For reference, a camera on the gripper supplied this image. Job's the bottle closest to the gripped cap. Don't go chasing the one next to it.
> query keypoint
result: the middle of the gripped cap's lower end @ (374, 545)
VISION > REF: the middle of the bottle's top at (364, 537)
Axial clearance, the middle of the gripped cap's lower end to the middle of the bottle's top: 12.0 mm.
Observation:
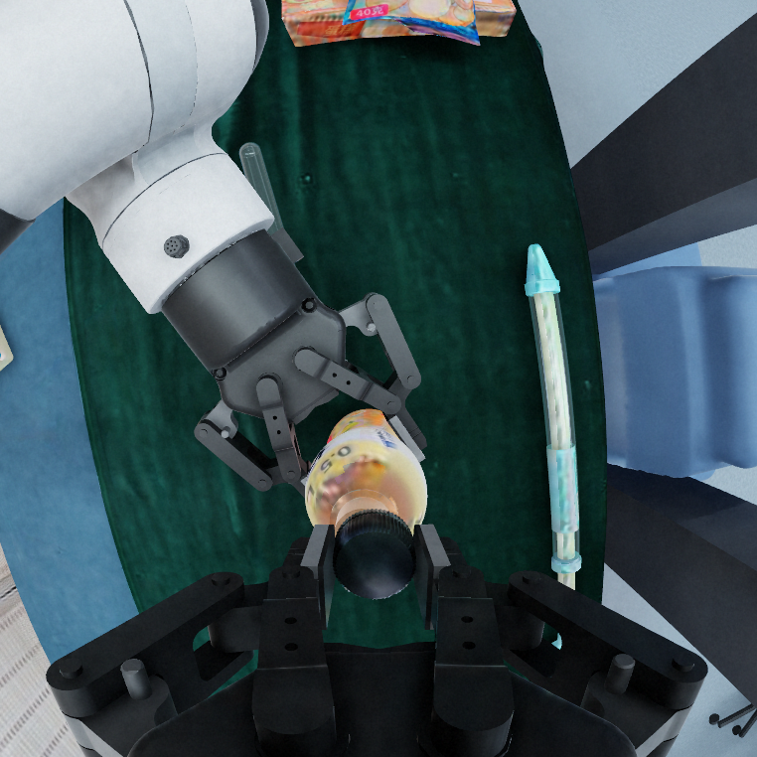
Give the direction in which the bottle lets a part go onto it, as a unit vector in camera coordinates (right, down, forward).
[-0.03, -0.18, 0.98]

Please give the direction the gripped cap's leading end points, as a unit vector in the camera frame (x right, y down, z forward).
[-0.04, -0.22, 0.97]

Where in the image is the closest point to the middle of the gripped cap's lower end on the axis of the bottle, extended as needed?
(363, 549)

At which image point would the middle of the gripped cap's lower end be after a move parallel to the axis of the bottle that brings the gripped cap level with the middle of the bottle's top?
(373, 533)

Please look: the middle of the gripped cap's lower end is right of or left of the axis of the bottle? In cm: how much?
0.39 cm right

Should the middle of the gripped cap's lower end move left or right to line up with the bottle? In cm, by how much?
0.39 cm left

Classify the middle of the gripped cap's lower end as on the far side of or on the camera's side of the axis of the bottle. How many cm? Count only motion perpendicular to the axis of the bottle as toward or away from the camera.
0.19 cm to the camera's side

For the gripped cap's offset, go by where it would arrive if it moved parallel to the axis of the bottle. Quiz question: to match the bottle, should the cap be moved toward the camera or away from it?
Away from it

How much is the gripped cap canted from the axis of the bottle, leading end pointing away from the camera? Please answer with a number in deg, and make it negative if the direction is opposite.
-2.2

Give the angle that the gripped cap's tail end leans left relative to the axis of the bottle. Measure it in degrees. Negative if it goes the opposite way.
-0.2
